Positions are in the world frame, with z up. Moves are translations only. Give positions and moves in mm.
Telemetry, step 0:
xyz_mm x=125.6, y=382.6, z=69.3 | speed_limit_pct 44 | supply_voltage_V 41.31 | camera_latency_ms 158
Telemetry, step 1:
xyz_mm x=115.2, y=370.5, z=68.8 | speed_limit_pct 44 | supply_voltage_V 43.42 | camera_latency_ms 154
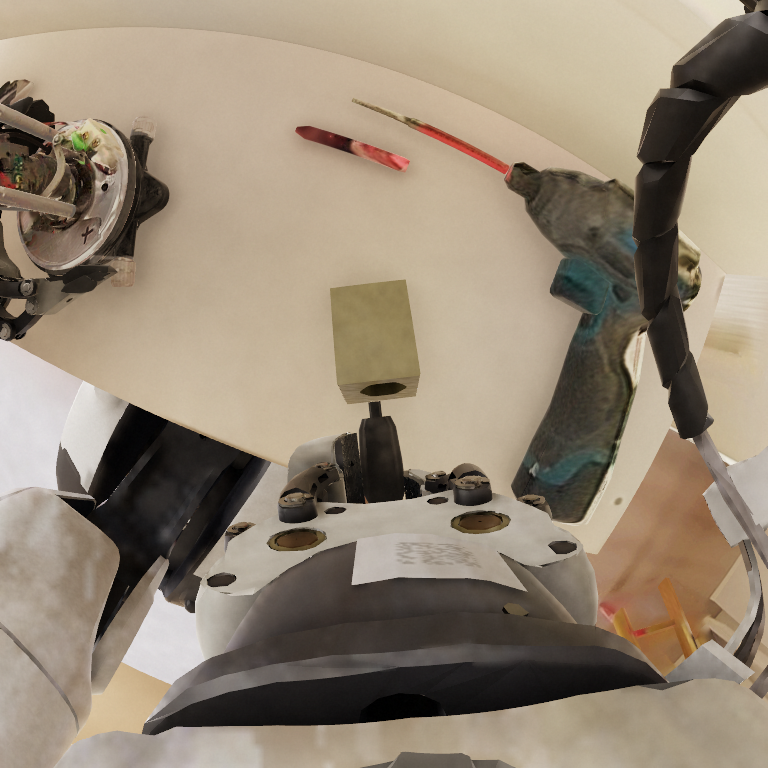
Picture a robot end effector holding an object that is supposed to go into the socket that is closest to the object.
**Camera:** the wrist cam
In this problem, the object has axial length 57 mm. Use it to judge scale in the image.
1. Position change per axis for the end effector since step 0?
x=-10.4, y=-12.1, z=-0.5
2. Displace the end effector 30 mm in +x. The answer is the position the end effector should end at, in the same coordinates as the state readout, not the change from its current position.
x=145.2, y=370.5, z=68.8
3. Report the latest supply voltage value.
43.42 V
